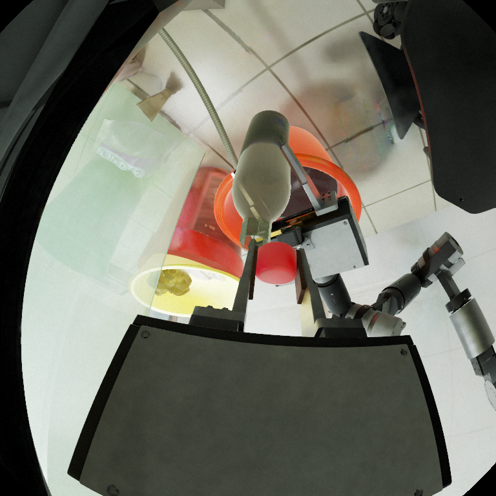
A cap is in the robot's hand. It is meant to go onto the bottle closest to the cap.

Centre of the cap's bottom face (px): [276, 251]
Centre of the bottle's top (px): [254, 244]
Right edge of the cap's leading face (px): [295, 253]
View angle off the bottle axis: 55°
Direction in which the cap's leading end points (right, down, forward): [0.11, -0.83, 0.55]
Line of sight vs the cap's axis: 57°
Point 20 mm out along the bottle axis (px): [252, 264]
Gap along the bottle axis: 7.6 mm
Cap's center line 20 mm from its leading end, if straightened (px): [275, 273]
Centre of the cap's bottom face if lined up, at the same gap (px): [253, 251]
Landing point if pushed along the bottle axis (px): [277, 244]
